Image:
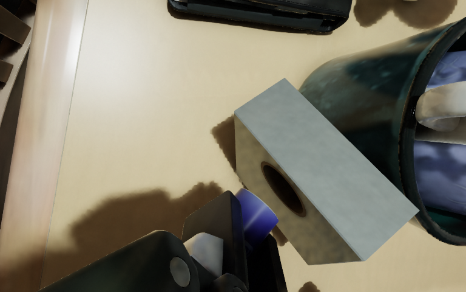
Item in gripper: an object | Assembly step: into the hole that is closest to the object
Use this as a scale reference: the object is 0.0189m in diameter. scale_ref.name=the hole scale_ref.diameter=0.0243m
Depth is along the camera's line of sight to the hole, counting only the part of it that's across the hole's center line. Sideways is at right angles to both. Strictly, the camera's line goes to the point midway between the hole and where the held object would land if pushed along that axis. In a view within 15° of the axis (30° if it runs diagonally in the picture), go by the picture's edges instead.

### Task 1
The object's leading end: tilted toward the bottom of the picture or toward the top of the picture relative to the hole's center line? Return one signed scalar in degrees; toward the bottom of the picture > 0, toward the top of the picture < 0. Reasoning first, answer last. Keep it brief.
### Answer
Leading end at (259, 204)
10 mm back along its center line: (242, 224)
If it were straight, that would be at (238, 220)
The difference has a component of 5.7 px toward the bottom of the picture
At about 2.75 px/mm, that's 5.7 / 2.75 = 2.1 mm
Its back end leans asin(2.1 / 10) = 12° that way, so its leading end points toward the top of the picture
Final answer: -12
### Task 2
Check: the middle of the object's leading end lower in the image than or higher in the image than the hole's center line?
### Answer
higher
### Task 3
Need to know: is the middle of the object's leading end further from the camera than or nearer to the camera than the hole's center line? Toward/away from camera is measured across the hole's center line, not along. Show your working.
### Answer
Leading end at (259, 204), hole at (282, 189)
Gap along the axis ≈ 12.5 mm
Pushed straight in, it lands at (284, 184)
Its miss has a component of 4.6 px nearer to the camera
Scale that way ≈ 0.69 px/mm
Offset = 4.6 / 0.69 = 6.7 mm
Final answer: nearer
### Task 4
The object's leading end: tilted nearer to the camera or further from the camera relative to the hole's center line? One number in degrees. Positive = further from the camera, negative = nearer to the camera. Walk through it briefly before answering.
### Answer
If it were straight, the object would be seen about 80° from end-on
It's seen about 79° from end-on
Its back end leans 80 - 79 = 1° nearer to the camera, so its leading end points further from the camera
Final answer: 1
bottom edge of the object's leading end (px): (278, 221)
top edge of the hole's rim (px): (263, 166)
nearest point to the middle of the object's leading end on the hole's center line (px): (258, 207)
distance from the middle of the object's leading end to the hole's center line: 6.6 mm
